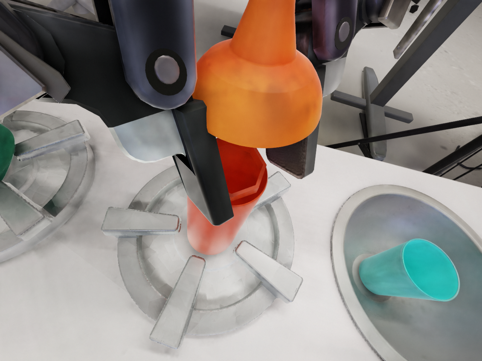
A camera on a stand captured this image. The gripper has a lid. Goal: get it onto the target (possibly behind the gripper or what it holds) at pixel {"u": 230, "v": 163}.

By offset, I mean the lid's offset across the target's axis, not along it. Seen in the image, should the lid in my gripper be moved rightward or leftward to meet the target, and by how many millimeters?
Leftward, 3.0 mm
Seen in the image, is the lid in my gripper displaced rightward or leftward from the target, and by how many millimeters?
Rightward, 3.0 mm
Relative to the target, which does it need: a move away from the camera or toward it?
away
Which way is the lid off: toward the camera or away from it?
Toward the camera, 0.7 mm.
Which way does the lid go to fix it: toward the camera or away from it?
Away from the camera, 0.7 mm.
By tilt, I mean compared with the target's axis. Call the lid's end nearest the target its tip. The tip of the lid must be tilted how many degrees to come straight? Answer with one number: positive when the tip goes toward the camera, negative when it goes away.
-4.3°
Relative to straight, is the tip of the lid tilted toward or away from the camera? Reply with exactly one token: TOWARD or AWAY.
TOWARD
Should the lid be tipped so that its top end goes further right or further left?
right
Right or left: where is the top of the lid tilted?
left
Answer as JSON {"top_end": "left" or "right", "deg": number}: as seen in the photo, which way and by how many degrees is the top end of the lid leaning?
{"top_end": "left", "deg": 5.0}
